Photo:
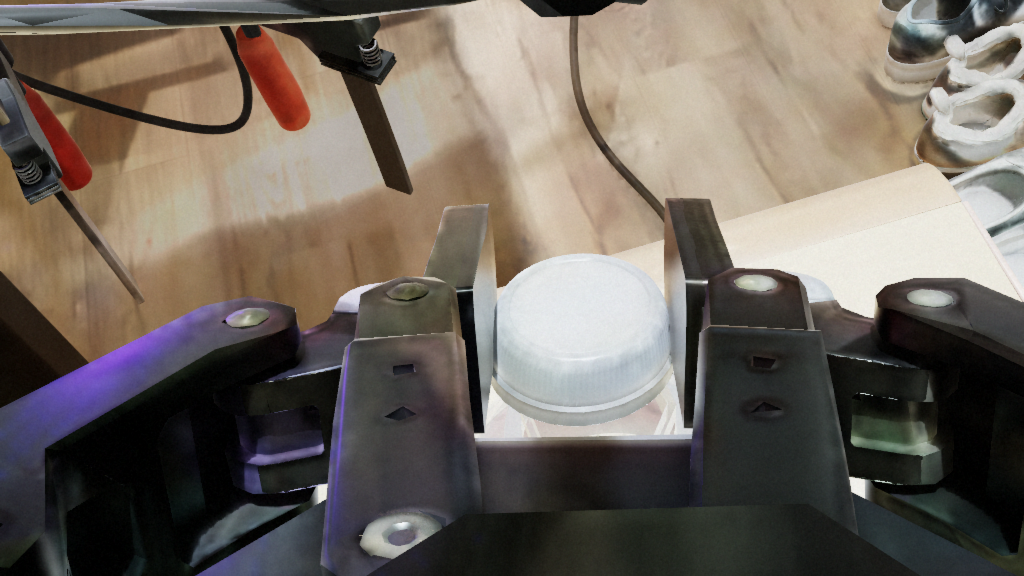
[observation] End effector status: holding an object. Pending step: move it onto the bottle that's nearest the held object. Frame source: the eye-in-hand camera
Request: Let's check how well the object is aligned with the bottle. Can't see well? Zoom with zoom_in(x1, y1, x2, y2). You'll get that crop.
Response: zoom_in(390, 176, 790, 576)
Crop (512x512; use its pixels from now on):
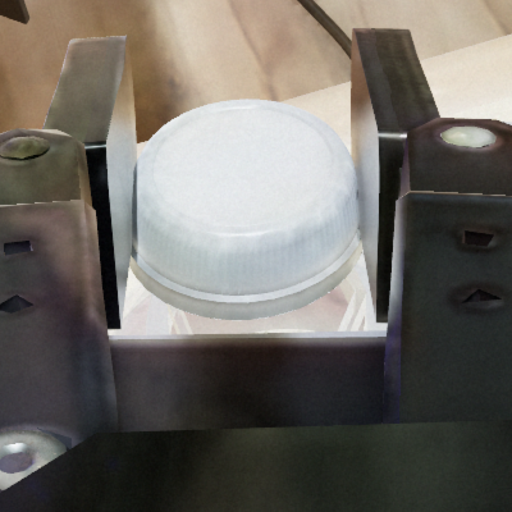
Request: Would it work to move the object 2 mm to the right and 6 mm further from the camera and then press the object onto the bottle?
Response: No. That move goes the wrong way. Tilt the object's top 3° to the left and 18° nearer to the camera, pivoting on its bottom. Move the object 2 mm to the right and 6 mm nearer to the camera. Then guide it straight on.
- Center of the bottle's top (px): (264, 291)
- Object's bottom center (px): (244, 231)
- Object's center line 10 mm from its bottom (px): (241, 172)
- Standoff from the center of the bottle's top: 5 mm
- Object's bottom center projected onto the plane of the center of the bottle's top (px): (246, 249)
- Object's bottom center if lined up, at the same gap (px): (262, 274)
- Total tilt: 18°
